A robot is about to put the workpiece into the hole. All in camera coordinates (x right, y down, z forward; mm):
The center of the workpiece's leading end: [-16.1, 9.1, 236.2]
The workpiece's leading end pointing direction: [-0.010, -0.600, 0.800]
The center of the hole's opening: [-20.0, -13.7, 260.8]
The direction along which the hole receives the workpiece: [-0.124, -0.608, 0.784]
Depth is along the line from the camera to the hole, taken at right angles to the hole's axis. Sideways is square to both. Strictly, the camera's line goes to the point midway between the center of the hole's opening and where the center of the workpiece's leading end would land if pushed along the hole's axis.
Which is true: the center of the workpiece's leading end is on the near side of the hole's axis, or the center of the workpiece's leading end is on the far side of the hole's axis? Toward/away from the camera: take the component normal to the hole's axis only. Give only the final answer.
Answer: Far side
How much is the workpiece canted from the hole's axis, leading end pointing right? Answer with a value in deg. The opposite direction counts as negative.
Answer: 7
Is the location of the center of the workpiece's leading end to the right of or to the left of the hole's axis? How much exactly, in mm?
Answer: 0.5 mm left
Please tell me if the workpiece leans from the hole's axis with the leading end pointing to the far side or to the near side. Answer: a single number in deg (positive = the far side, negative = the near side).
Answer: 1
